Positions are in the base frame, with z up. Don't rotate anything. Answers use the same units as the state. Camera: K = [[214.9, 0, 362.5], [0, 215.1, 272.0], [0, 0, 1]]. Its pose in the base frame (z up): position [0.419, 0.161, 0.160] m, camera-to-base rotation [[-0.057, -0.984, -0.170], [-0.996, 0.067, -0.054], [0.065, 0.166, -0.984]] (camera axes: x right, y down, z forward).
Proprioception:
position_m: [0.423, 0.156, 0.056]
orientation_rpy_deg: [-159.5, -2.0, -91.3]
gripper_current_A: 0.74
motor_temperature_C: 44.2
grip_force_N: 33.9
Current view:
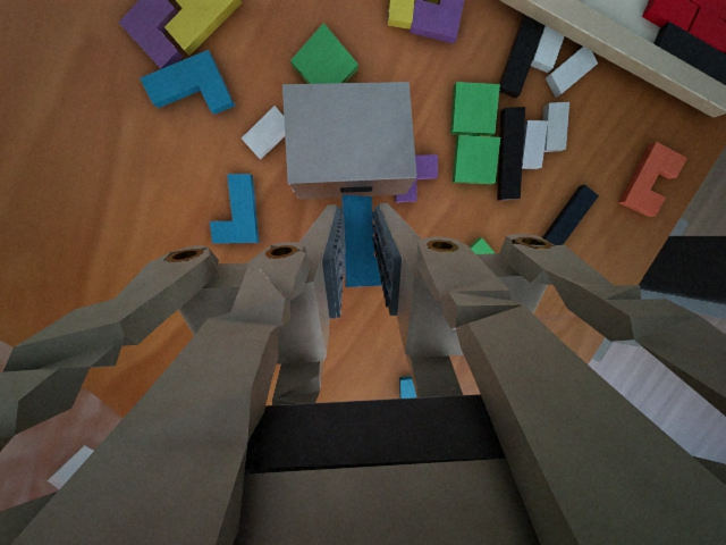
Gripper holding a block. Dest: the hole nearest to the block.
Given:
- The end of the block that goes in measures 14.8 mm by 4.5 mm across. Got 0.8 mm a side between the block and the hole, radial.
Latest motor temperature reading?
44.2 C
